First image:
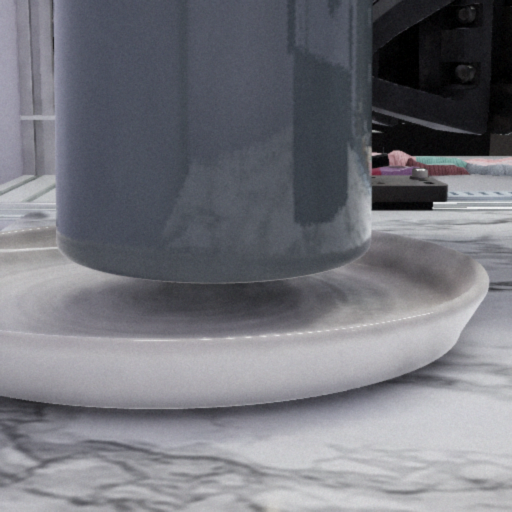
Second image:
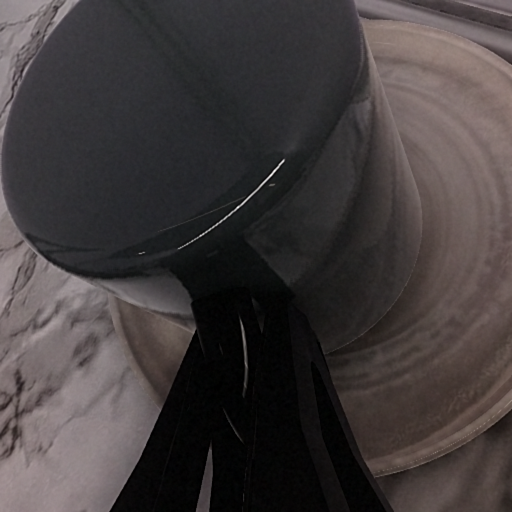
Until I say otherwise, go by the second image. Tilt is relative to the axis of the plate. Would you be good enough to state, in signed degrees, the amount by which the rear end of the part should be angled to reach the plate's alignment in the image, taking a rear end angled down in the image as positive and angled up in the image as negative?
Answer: +2°

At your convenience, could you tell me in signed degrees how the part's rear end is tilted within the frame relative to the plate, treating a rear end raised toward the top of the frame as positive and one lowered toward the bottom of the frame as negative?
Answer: +2°

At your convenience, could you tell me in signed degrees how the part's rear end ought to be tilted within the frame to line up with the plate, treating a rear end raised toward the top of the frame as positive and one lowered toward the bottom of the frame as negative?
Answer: -2°

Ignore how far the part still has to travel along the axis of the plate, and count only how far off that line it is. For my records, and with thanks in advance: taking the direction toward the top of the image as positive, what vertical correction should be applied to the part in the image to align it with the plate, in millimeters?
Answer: +7.9 mm

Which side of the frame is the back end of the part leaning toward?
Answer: Left

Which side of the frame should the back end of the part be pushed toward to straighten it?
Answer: Right

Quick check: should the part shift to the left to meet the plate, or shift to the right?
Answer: It should shift to the right.

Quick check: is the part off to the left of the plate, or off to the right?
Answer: It's off to the left.

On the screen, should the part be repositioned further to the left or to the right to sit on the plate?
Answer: It should be repositioned further to the right.
